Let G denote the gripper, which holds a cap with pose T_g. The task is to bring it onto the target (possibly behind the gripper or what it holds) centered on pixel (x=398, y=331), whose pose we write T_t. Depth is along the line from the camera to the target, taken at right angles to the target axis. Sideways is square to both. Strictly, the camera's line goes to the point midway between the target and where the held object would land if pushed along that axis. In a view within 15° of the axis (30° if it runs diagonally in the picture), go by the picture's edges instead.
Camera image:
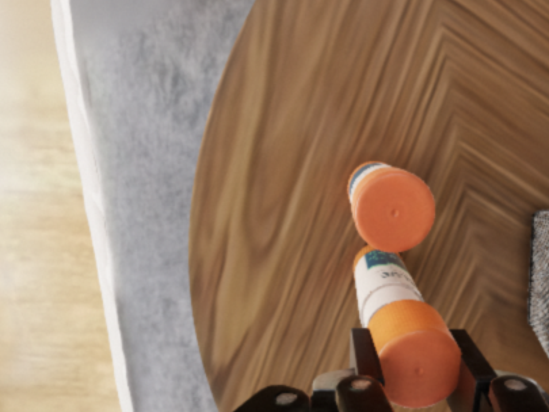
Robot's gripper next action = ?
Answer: Swing the cap's back end 4 degrees towards the camera, pivoting on its leading end. Shift the cap 2 mm left and 2 mm away from the camera. Then push it straight on.
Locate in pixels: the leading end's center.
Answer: (405, 336)
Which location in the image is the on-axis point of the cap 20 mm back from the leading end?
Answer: (416, 364)
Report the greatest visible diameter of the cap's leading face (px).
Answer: 81 px
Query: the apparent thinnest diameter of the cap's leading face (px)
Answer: 72 px
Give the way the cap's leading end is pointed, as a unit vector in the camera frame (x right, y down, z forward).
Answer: [-0.03, -0.37, 0.93]
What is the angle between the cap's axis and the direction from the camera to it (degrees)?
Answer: 27 degrees
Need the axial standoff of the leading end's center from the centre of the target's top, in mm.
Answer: 13 mm
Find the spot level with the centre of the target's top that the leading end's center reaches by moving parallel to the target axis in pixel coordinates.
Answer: (400, 324)
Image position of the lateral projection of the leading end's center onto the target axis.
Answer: (402, 344)
